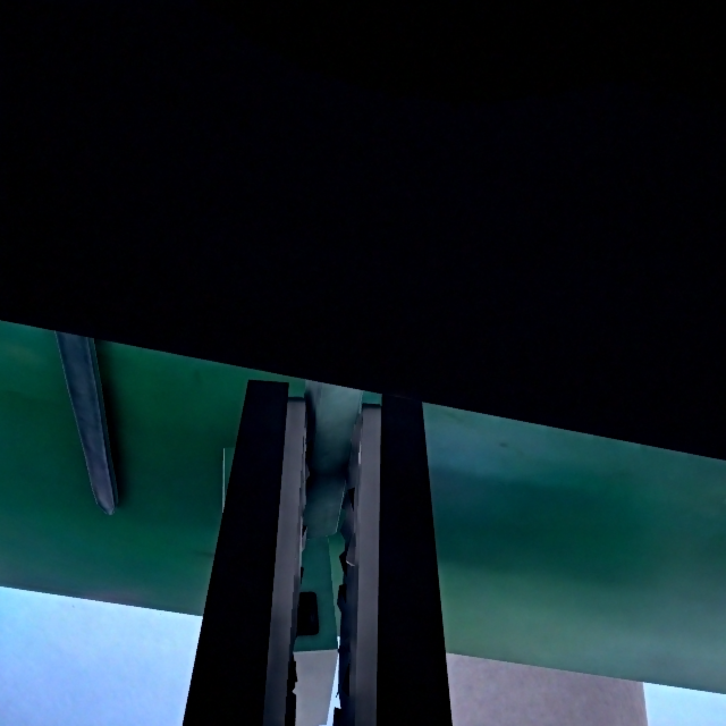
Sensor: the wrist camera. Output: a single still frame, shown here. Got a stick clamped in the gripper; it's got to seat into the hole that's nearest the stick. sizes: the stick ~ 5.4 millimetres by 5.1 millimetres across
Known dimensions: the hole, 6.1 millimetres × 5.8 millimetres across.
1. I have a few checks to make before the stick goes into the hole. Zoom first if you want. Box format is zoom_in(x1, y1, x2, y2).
zoom_in(20, 290, 450, 720)
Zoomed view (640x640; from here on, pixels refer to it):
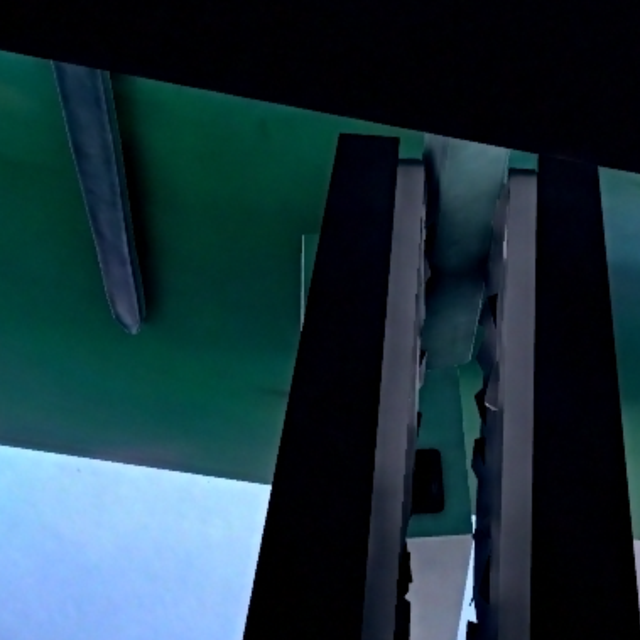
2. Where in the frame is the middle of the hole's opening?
(409, 481)
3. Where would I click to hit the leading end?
(437, 343)
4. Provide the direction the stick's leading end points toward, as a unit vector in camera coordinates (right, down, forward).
[-0.12, 0.64, 0.76]
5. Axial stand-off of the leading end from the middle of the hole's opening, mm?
28 mm
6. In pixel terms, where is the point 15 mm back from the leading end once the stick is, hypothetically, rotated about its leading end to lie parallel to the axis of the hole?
(447, 241)
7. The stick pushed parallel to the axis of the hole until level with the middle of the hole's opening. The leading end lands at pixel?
(423, 487)
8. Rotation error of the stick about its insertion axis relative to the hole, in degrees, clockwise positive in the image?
-9
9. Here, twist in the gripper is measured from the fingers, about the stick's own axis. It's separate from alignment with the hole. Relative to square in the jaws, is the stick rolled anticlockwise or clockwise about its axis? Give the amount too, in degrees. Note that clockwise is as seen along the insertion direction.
anticlockwise, 15°
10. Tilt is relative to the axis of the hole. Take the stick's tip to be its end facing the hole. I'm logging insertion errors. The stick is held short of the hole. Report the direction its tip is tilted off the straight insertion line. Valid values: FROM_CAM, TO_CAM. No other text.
FROM_CAM
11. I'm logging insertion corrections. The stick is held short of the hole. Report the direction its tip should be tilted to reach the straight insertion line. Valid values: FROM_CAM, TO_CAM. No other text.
TO_CAM
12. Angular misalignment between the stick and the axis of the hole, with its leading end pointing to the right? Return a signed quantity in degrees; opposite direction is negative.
-1
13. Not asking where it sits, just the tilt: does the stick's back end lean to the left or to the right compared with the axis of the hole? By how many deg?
right, 1°
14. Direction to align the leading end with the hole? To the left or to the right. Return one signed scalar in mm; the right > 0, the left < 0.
-2
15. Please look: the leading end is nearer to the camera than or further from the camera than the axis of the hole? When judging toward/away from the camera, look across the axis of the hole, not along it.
nearer
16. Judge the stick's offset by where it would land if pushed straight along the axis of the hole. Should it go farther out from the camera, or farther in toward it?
Farther out from the camera, 1 mm.
